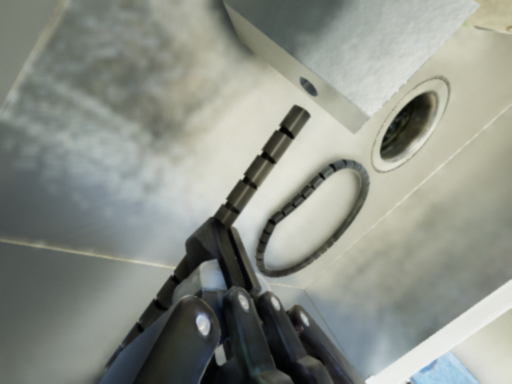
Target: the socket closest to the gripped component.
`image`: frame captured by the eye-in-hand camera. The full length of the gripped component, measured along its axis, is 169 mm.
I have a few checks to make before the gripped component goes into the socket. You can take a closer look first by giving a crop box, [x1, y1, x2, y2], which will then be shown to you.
[260, 40, 380, 160]
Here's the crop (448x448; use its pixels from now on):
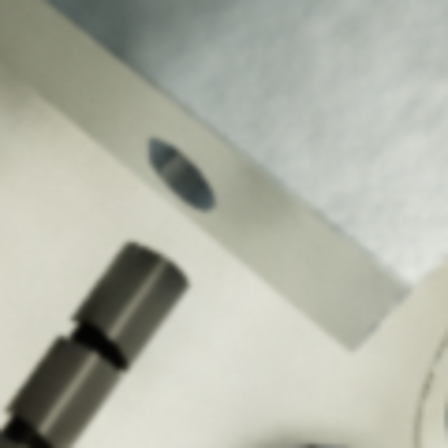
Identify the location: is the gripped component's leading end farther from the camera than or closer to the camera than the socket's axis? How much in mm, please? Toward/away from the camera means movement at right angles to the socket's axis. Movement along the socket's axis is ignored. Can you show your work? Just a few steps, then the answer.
Leading end at [160, 260], socket at [179, 176]
Gap along the axis ≈ 7.3 mm
Pushed straight in, it lands at [199, 217]
Its miss has a component of 14.8 px farther from the camera
Scale that way ≈ 2.76 px/mm
Offset = 14.8 / 2.76 = 5.4 mm
Answer: 5.4 mm farther
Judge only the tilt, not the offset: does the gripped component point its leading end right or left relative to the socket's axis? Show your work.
Leading end at [160, 260]
20 mm back along its center line: [73, 379]
If it were straight, that would be at [59, 372]
The difference has a component of 14.2 px right
At about 7.2 px/mm, that's 14.2 / 7.2 = 2.0 mm
Its rear end leans asin(2.0 / 20) = 6° that way, so its leading end points left
Answer: Left
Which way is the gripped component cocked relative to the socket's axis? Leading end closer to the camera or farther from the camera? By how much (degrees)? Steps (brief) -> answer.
If it were straight, the gripped component would be seen about 76° from end-on
It's seen about 66° from end-on
Its rear end leans 76 - 66 = 10° closer to the camera, so its leading end points farther from the camera
Answer: 10 degrees farther
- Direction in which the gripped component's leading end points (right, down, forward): [0.59, -0.81, -0.03]
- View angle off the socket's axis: 71 degrees
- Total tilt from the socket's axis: 11 degrees
